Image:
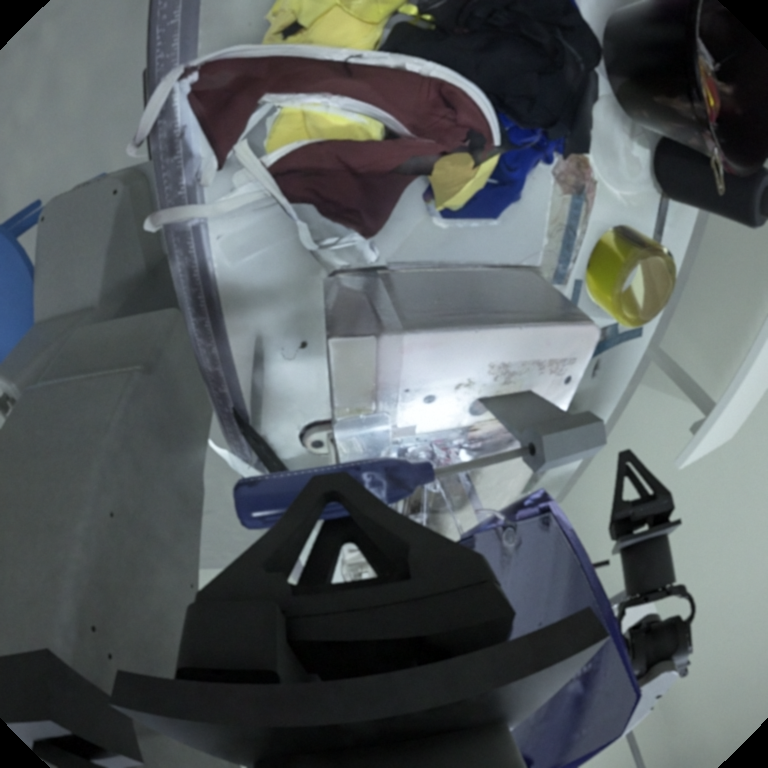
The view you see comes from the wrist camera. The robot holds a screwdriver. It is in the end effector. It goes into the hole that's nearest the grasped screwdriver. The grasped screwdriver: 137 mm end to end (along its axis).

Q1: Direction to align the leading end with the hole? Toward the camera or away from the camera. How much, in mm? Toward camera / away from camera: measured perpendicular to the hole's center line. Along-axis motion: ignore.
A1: 2 mm toward

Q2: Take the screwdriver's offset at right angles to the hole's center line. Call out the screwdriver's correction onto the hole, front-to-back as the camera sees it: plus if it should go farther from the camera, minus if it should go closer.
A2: -2 mm

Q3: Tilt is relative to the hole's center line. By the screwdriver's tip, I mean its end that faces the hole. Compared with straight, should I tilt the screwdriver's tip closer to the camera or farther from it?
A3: Closer to the camera.

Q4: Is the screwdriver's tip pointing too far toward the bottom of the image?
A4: No

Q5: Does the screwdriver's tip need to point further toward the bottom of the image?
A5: Yes

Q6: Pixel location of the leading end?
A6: (527, 450)

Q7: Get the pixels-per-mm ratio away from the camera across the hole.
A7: 1.1

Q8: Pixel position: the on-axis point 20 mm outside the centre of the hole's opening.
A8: (497, 457)

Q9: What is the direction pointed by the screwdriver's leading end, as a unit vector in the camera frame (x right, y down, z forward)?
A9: [0.96, -0.14, 0.23]

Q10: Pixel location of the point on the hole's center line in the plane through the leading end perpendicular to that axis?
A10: (529, 449)

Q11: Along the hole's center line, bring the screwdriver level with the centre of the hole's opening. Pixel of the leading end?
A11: (529, 449)
